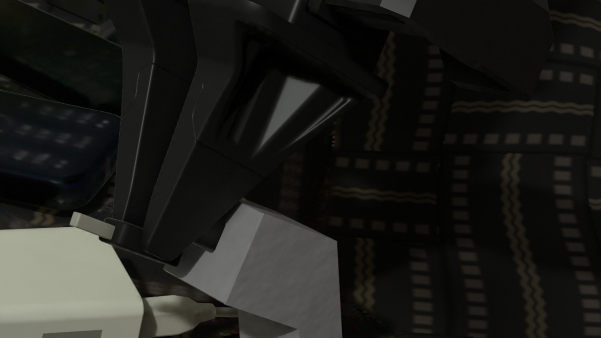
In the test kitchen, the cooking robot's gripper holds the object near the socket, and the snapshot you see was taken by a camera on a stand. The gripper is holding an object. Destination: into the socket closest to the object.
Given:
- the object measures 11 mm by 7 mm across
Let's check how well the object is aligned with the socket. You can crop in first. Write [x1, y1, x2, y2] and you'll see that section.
[50, 98, 290, 338]
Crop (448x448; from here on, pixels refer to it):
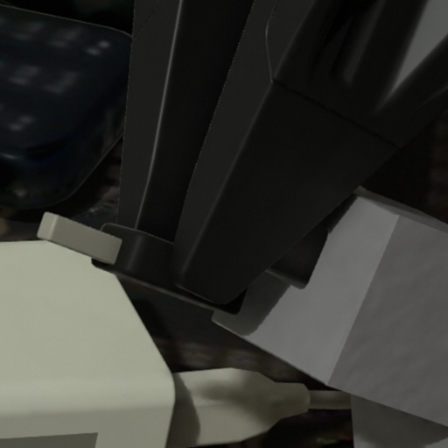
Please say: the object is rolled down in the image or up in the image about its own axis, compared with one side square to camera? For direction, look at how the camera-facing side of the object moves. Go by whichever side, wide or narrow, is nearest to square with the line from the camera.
up
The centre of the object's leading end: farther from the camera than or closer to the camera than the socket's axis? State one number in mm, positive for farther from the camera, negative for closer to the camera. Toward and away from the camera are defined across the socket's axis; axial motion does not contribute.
3
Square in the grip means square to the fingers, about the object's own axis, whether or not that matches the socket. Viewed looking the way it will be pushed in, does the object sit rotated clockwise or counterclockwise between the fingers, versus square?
counterclockwise
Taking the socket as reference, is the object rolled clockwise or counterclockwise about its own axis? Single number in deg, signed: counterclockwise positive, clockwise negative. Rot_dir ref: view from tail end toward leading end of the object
8
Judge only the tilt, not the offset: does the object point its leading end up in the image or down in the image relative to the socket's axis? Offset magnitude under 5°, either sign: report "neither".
neither
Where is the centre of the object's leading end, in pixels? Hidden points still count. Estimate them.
(229, 291)
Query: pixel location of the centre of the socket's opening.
(291, 247)
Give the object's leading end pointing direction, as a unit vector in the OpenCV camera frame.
[0.69, 0.30, 0.66]
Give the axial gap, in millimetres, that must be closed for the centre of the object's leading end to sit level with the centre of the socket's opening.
6 mm
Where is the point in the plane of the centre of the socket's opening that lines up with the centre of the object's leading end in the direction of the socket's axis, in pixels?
(258, 301)
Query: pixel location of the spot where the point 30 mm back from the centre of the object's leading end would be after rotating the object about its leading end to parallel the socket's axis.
(80, 238)
